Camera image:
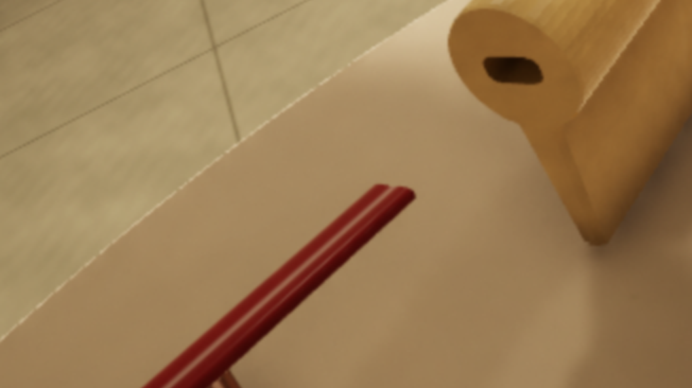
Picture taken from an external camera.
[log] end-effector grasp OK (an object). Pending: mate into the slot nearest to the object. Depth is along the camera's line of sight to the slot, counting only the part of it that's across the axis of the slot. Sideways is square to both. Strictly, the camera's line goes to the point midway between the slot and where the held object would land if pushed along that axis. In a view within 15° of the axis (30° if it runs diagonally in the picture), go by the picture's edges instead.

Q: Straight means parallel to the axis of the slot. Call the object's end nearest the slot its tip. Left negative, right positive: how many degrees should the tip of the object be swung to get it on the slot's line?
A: -7°

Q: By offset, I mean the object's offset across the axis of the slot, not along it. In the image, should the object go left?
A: No

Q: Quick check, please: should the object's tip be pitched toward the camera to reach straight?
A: Yes

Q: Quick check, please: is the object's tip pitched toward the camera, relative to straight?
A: No

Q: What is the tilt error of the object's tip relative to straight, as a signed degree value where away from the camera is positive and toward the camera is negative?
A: +5°

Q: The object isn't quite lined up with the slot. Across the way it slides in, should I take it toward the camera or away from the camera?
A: away

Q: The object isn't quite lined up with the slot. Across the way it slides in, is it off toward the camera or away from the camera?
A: toward
